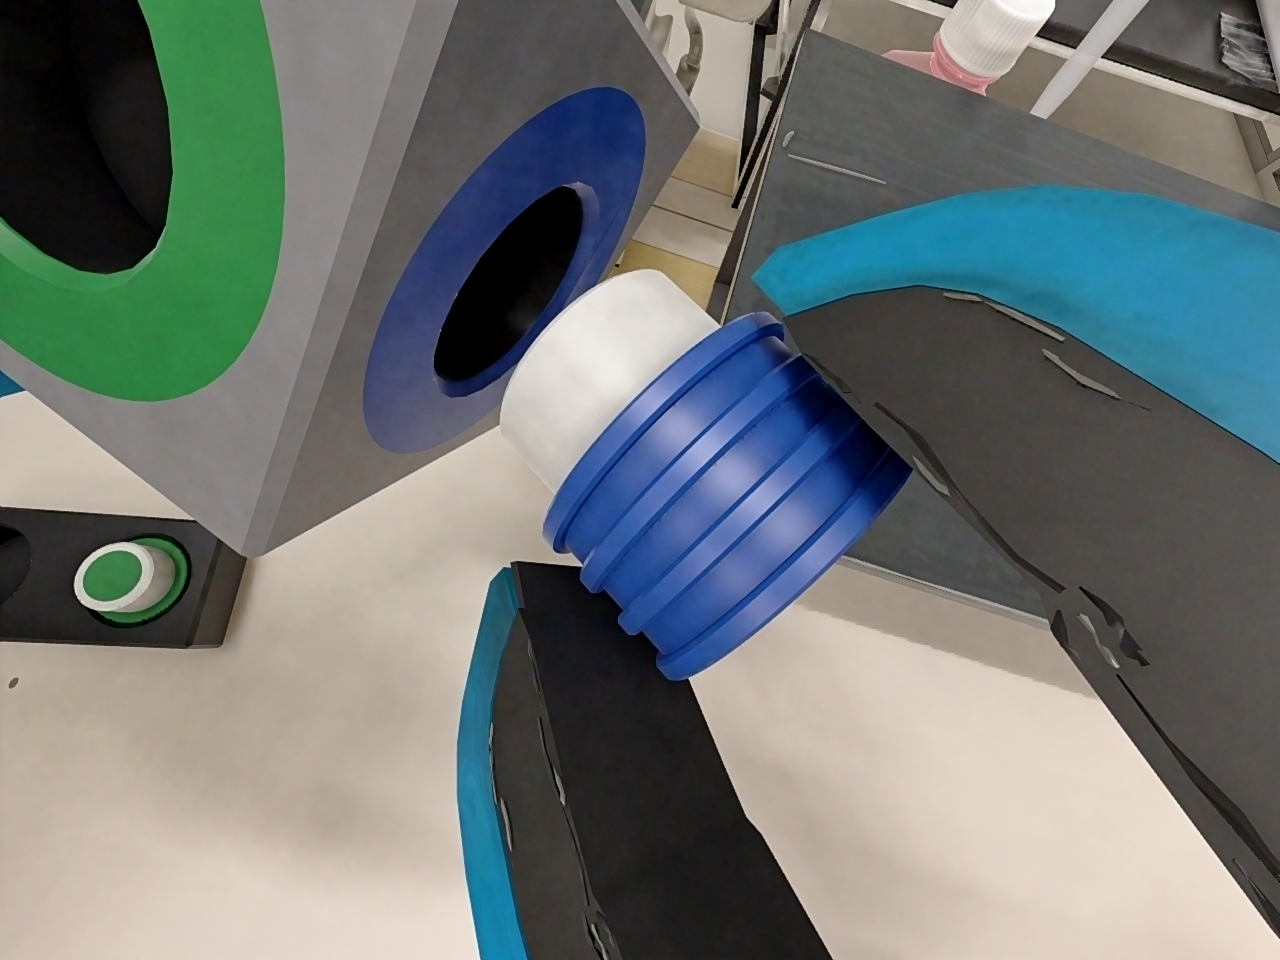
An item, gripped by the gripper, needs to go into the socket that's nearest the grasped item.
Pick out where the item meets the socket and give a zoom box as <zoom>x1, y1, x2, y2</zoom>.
<zoom>350, 0, 1030, 680</zoom>
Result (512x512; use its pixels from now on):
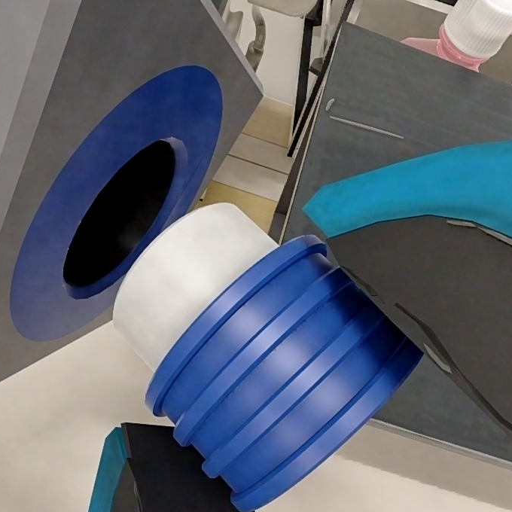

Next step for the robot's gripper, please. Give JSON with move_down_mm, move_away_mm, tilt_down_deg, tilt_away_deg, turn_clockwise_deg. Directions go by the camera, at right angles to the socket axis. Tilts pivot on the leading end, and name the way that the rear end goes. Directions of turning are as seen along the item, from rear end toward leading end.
{"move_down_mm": -1.1, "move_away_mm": 2.8, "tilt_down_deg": -6, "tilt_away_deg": 13, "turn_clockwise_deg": 0}

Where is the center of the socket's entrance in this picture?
(129, 226)

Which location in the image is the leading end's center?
(178, 273)

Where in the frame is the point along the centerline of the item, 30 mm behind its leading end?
(291, 386)

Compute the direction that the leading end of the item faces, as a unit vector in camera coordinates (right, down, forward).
[-0.68, -0.71, 0.17]

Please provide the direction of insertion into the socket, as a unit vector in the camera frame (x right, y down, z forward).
[-0.78, -0.62, -0.03]

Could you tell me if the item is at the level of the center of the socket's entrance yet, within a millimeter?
No

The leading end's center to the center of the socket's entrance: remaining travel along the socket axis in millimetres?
13.6 mm

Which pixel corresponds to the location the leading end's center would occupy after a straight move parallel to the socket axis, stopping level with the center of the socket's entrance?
(122, 227)

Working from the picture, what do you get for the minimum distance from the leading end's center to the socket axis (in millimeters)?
3.0 mm
